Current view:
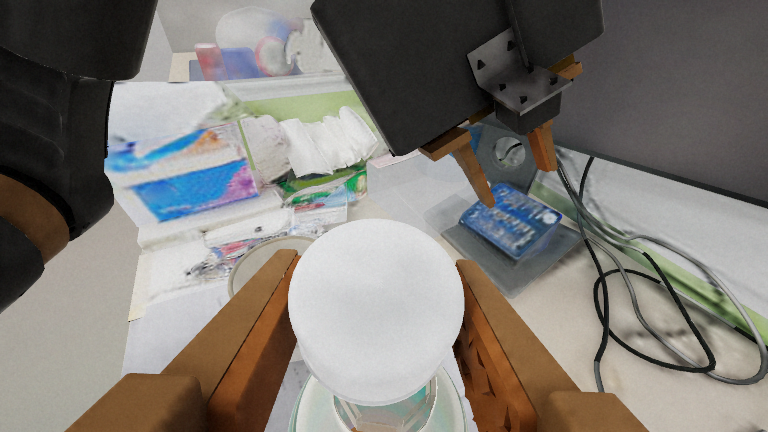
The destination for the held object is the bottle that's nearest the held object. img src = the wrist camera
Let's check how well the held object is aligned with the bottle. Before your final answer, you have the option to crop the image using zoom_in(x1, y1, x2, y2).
zoom_in(270, 132, 570, 432)
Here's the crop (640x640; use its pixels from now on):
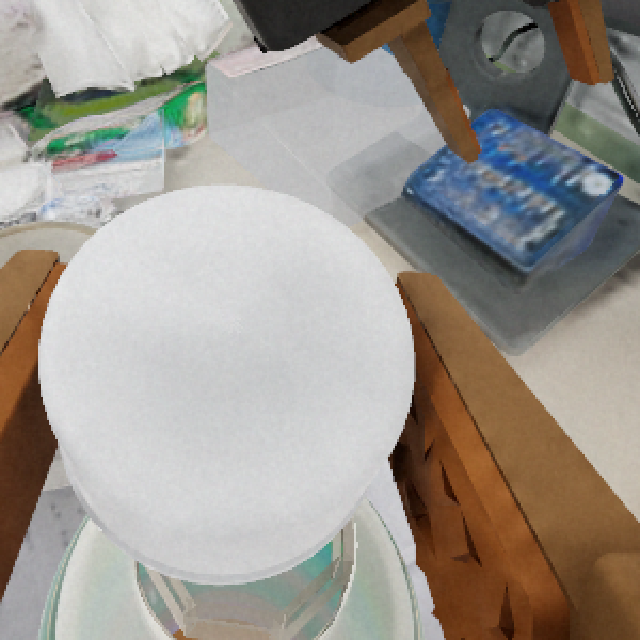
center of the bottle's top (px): (247, 496)
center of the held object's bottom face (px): (222, 398)
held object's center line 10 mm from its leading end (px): (227, 354)
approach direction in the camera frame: [-0.04, 0.77, 0.64]
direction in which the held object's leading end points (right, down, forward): [-0.07, 0.65, 0.75]
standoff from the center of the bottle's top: 15.6 mm
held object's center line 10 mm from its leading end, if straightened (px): (225, 336)
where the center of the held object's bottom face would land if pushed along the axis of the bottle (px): (219, 472)
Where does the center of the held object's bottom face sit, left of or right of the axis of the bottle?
left
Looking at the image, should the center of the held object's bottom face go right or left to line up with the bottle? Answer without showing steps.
right
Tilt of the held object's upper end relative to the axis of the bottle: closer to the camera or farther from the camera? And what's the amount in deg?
9° closer
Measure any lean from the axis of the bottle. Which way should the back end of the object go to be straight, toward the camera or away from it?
Away from the camera, by 9°.
